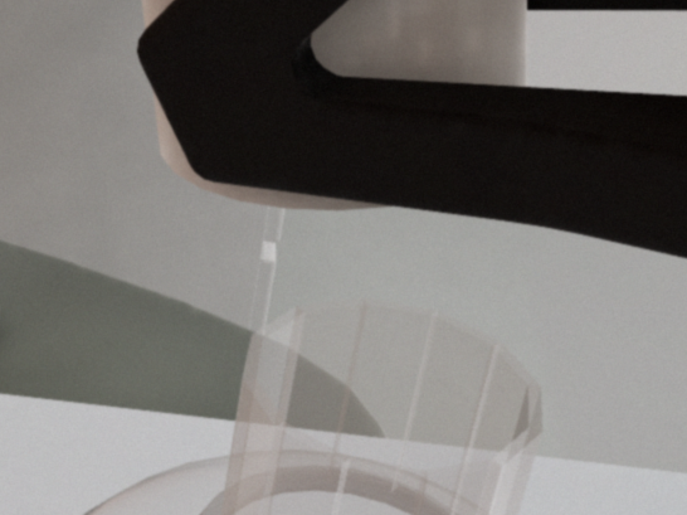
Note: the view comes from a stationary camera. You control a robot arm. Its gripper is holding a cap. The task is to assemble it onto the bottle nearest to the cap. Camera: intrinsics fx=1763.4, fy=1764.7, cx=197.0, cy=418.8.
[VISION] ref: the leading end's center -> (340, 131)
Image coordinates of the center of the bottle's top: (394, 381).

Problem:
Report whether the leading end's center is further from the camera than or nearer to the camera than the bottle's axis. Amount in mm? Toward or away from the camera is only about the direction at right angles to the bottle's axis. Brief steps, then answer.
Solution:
Leading end at (340, 131), bottle at (394, 381)
Gap along the axis ≈ 24.0 mm
Pushed straight on, it lands at (304, 328)
Its miss has a component of 34.9 px further from the camera
Scale that way ≈ 5.14 px/mm
Offset = 34.9 / 5.14 = 6.8 mm
Answer: 6.8 mm further

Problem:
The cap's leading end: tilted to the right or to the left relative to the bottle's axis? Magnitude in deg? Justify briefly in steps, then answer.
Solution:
Leading end at (340, 131)
10 mm back along its center line: (335, 36)
If it were straight, that would be at (356, 40)
The difference has a component of 21.8 px to the left
At about 10.22 px/mm, that's 21.8 / 10.22 = 2.1 mm
Its top leans asin(2.1 / 10) = 12° that way, so its leading end points to the right
Answer: 12 deg right

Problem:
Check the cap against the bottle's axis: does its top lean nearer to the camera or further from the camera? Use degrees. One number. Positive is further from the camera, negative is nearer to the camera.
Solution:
2

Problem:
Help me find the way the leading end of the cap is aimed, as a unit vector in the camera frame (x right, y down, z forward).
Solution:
[0.09, 0.84, 0.53]

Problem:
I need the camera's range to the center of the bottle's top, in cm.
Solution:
18.7 cm

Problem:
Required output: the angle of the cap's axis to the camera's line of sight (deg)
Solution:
67

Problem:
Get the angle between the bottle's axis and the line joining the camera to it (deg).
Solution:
56

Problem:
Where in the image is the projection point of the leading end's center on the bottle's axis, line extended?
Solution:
(438, 182)
